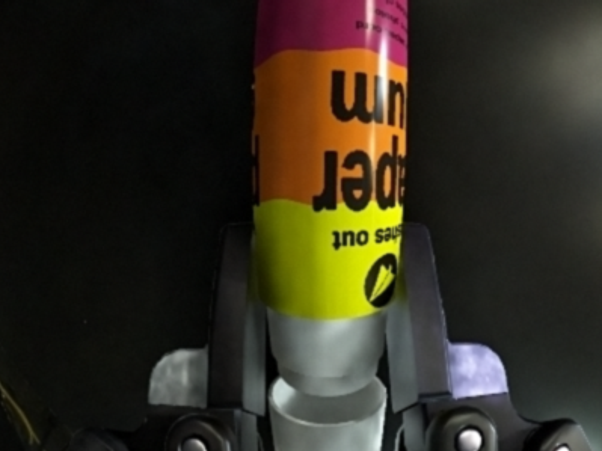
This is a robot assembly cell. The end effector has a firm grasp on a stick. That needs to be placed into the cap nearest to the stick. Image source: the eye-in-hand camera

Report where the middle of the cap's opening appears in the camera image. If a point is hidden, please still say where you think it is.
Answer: (327, 390)
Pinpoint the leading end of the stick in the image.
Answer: (327, 365)
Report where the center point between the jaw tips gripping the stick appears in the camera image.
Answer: (327, 245)
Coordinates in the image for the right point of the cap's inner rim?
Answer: (381, 389)
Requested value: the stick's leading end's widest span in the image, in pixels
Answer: 99
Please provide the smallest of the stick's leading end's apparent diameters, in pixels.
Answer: 58
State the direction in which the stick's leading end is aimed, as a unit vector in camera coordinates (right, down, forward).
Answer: [-0.02, 0.93, 0.37]
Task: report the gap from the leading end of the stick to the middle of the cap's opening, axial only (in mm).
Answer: 7.0
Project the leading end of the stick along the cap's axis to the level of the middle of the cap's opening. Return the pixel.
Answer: (327, 389)
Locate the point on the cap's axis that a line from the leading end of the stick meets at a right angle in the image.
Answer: (327, 366)
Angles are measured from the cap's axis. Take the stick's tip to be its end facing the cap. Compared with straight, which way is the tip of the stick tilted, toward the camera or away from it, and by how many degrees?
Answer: Away from the camera, 6°
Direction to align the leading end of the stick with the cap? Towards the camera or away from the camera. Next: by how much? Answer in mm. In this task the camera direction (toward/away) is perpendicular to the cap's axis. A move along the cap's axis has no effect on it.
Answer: 0.3 mm towards
